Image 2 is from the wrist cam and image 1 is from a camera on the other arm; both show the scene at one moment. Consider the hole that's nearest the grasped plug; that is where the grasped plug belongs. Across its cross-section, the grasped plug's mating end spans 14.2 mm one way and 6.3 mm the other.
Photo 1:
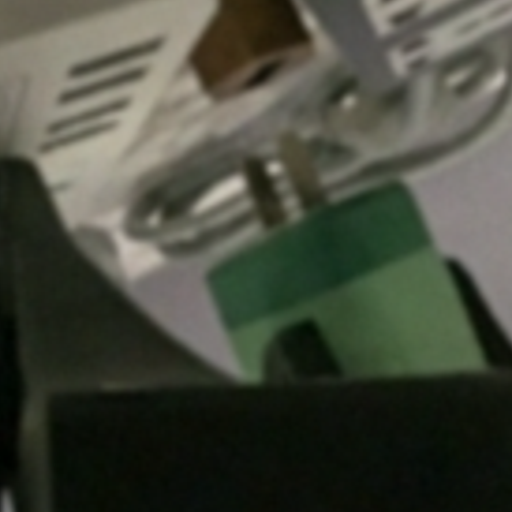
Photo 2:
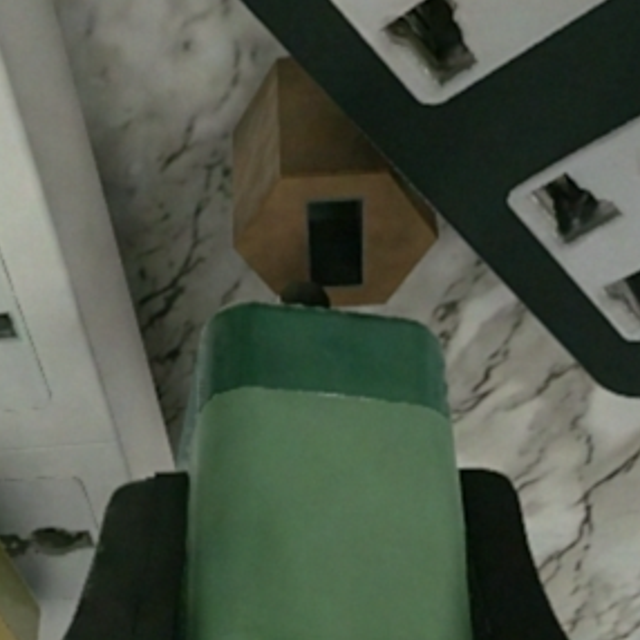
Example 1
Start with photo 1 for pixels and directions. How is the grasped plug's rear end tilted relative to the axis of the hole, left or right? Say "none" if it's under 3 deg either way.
none
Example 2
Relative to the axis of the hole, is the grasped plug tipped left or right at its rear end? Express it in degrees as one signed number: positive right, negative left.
-0.6
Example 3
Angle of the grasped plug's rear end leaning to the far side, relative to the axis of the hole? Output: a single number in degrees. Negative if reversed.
0.1
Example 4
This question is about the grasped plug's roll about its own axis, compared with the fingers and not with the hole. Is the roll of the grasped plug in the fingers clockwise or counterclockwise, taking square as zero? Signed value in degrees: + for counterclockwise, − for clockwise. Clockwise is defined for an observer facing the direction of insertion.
-10.9
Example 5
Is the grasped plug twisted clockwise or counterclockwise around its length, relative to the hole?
clockwise
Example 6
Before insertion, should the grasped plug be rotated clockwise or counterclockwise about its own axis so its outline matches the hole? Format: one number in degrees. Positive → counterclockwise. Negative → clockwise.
12.8
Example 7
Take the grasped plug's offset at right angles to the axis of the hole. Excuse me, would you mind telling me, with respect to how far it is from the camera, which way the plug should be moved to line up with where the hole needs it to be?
Farther from the camera
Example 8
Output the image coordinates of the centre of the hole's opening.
(263, 74)
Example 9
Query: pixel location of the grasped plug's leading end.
(265, 144)
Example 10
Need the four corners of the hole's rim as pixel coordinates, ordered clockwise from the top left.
(261, 64), (292, 54), (264, 83), (235, 93)
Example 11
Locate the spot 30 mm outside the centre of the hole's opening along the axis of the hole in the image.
(327, 216)
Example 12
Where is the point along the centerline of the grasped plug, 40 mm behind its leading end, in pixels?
(347, 341)
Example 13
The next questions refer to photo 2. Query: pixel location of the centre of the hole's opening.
(335, 245)
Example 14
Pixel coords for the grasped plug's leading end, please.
(293, 320)
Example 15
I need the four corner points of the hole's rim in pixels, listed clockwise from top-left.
(307, 202), (362, 199), (362, 284), (310, 287)
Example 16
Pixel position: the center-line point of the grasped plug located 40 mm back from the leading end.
(300, 591)
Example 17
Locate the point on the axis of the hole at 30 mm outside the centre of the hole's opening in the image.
(346, 421)
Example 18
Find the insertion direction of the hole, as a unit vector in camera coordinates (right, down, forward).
[0.00, -0.80, 0.60]
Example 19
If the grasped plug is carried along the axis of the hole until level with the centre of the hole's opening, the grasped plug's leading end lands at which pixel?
(291, 248)
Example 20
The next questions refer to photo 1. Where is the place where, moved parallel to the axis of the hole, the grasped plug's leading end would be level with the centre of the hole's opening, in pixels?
(237, 83)
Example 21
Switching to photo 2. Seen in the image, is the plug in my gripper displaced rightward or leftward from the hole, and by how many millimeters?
Leftward, 5.8 mm
